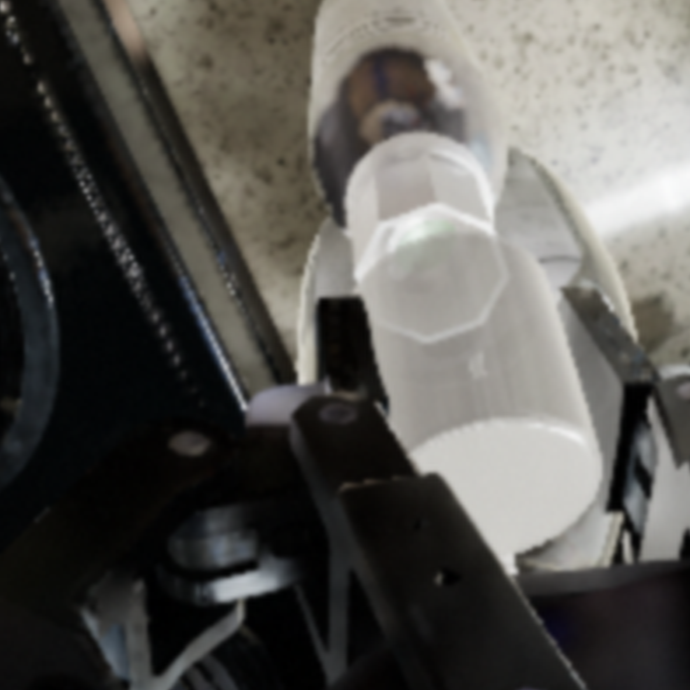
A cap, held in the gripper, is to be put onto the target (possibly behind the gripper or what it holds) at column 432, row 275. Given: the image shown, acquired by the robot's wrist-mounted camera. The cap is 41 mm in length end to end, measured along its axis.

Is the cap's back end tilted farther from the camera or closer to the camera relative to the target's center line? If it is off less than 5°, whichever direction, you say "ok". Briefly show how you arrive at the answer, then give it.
Leading end at (449, 314)
30 mm back along its center line: (479, 442)
If it were straight, that would be at (469, 411)
The difference has a component of 35.1 px farther from the camera
At about 5.4 px/mm, that's 35.1 / 5.4 = 6.5 mm
Its back end leans asin(6.5 / 30) = 13° that way, so its leading end points closer to the camera
So: Farther
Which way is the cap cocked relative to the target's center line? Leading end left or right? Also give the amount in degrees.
1° left
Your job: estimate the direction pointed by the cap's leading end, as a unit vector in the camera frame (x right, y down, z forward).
[0.00, -0.52, 0.85]
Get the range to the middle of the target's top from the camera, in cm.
19.8 cm
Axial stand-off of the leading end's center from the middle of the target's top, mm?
20.8 mm
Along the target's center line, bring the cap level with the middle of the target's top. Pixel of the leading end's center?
(438, 262)
